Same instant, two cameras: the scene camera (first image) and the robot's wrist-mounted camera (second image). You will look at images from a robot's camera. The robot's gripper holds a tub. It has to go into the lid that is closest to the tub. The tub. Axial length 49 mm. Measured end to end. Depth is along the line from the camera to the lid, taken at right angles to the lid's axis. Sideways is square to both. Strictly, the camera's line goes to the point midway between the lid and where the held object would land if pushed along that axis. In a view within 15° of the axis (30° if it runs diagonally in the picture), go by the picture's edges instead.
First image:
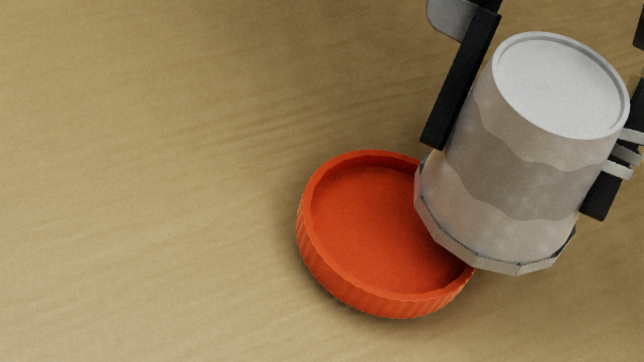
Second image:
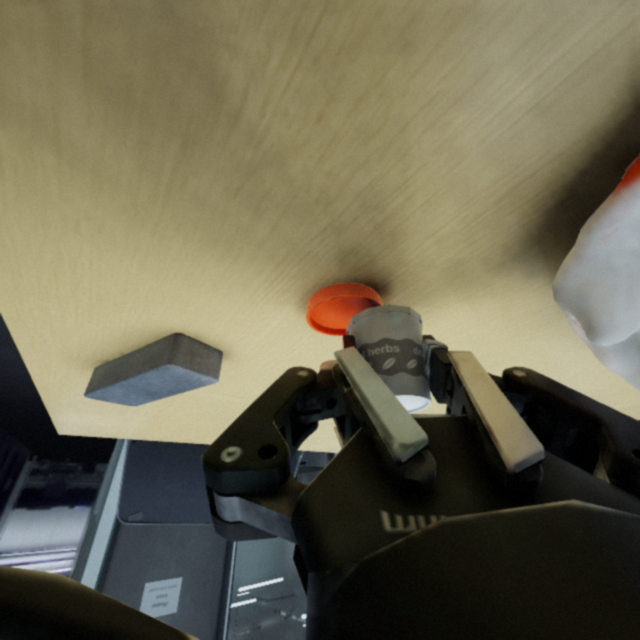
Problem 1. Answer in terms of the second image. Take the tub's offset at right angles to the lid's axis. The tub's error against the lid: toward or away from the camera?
Toward
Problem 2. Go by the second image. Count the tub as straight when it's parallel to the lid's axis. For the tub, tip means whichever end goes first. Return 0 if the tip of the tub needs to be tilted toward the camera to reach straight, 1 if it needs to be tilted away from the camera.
0
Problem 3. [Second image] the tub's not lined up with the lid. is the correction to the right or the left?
to the left
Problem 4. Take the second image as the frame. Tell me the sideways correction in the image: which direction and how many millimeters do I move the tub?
Left, 23.6 mm
